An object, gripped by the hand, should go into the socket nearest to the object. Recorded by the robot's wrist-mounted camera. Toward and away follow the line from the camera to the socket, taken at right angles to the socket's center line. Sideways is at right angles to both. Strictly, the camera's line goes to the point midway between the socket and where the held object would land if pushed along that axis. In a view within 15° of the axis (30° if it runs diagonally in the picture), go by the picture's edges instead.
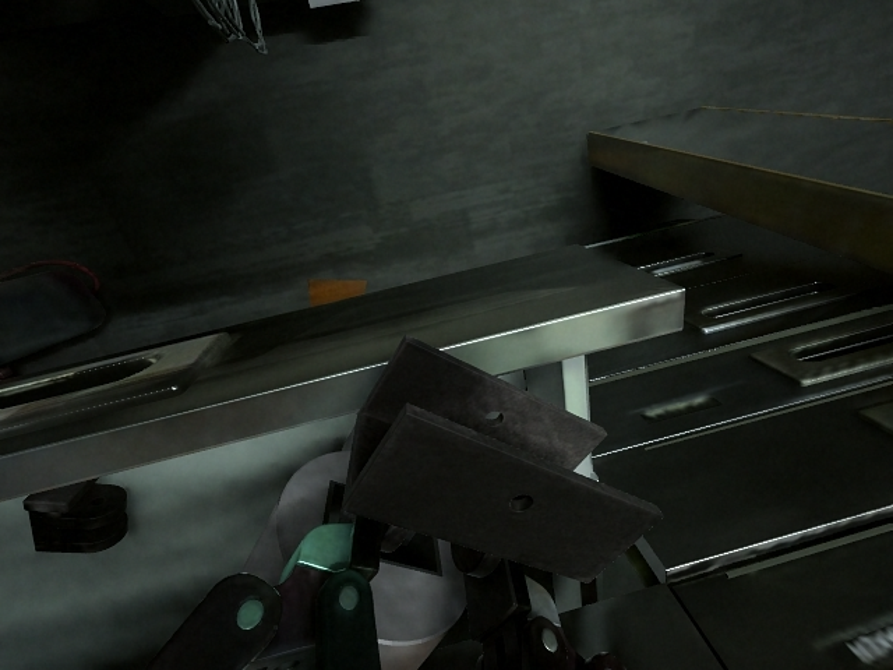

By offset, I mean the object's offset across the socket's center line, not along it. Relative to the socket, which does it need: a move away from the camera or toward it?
away
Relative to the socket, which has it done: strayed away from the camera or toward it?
toward
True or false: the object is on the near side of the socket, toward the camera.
True
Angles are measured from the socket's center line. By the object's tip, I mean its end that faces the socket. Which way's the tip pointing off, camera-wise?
Away from the camera.
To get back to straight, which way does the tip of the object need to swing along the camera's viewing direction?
Toward the camera
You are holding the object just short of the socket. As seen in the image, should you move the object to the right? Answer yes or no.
No
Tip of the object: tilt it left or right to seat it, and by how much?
Right by 2°
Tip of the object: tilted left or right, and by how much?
Left by 2°
